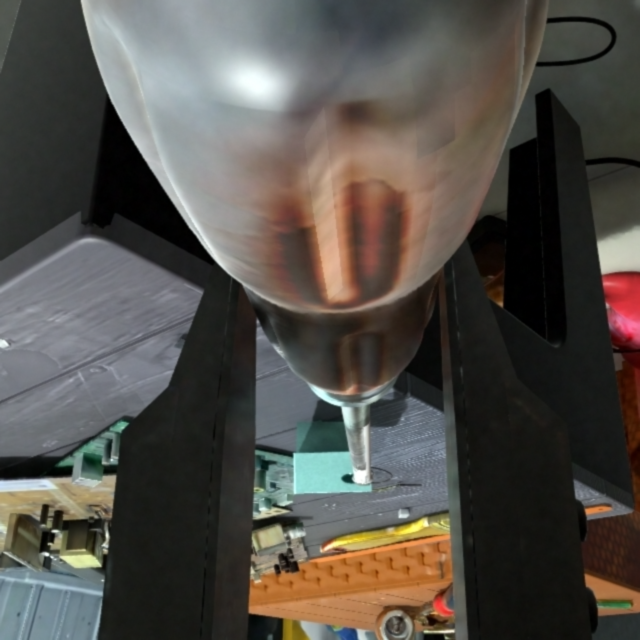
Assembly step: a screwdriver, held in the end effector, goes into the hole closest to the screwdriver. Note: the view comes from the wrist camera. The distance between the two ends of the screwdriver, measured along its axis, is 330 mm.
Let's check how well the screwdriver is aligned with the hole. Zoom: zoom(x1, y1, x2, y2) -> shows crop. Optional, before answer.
zoom(310, 430, 410, 530)
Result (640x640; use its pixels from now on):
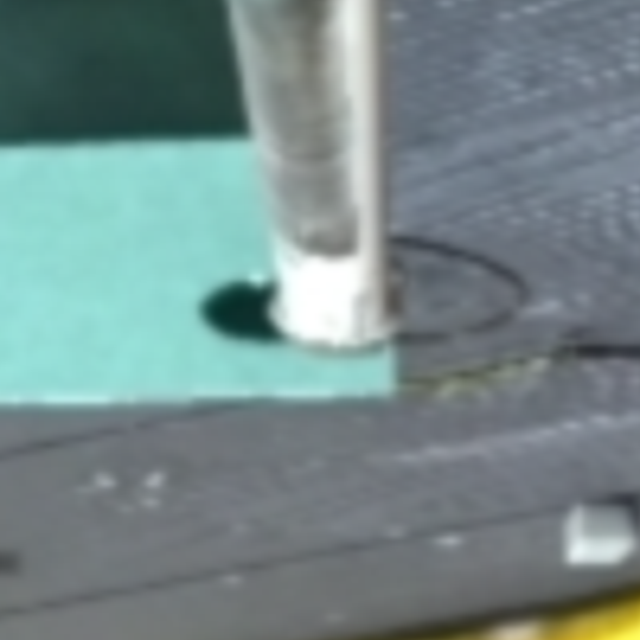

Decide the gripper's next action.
Tilt the screwdriver's tail end 3.4° right and 5.9° down in the image, pivoting on its leading end. Move the screwdriver 5.2 mm left and 2.9 mm up in the image. Then push it straight in.

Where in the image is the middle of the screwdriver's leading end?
(341, 351)

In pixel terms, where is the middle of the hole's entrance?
(267, 310)

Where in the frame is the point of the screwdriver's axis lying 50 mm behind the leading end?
(332, 261)

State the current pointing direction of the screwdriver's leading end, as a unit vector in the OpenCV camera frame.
[0.06, 0.31, 0.95]

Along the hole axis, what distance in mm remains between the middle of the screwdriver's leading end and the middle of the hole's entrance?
Hard to tell when looking along the axis: roughly 0 to 27 mm. A side view would settle it.

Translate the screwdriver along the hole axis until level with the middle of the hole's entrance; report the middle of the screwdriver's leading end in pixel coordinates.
(339, 351)
